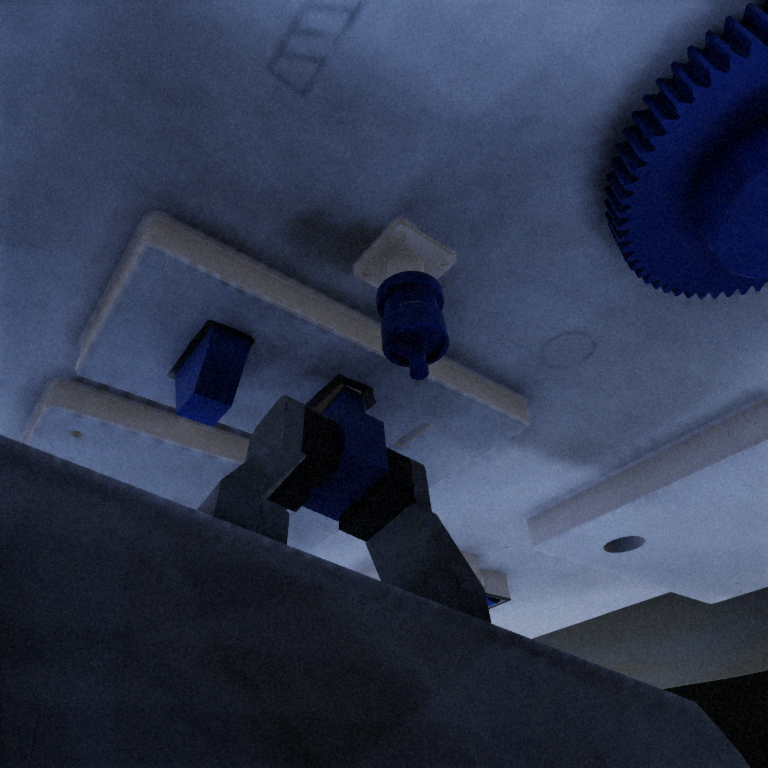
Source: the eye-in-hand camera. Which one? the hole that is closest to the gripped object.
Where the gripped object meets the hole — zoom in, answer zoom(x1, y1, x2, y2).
zoom(250, 320, 440, 510)
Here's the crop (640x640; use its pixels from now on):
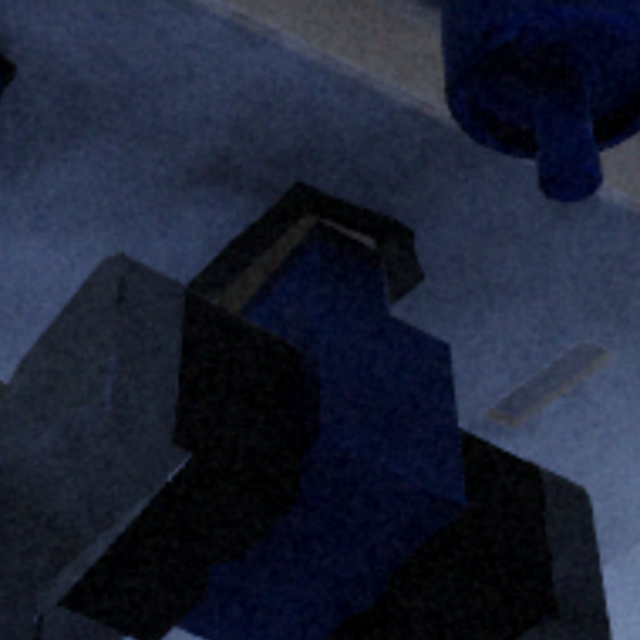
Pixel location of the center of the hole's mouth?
(295, 291)
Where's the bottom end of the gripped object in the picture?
(301, 309)
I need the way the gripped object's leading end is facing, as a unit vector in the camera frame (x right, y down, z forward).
[-0.07, -0.61, 0.79]
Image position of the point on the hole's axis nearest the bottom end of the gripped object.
(295, 334)
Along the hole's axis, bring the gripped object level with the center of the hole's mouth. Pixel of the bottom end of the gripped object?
(300, 265)
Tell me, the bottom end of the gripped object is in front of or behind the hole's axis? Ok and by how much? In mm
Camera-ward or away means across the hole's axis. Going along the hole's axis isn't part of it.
3.5 mm in front
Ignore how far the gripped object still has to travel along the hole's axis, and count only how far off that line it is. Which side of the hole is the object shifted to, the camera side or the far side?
The camera side, 3.5 mm.
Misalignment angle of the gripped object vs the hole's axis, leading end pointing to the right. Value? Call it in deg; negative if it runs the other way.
0
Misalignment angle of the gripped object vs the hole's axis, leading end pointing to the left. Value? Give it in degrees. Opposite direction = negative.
0
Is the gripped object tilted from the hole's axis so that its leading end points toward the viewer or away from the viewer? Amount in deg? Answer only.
13° away
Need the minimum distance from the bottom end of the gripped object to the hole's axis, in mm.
3.5
